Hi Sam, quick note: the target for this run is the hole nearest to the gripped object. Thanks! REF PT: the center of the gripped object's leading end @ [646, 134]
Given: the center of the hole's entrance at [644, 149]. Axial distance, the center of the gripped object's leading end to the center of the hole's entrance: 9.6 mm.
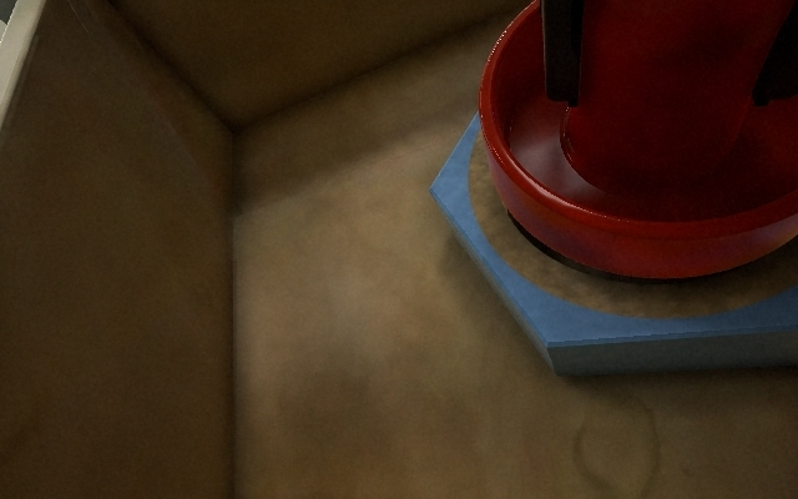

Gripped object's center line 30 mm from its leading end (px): [670, 34]
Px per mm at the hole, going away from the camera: 3.1
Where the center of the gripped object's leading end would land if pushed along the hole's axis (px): [644, 159]
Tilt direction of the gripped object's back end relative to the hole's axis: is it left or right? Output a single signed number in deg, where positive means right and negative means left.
+5
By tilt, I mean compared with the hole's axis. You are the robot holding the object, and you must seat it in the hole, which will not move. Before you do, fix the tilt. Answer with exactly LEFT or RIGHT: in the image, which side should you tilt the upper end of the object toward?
LEFT
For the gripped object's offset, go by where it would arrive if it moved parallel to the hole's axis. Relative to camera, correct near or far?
Far
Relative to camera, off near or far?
Near
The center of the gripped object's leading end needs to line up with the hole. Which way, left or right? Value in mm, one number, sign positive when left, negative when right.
0
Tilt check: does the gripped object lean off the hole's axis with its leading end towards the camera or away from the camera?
Away
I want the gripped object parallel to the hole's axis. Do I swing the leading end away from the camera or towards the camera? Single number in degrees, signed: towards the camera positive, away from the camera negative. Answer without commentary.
+3
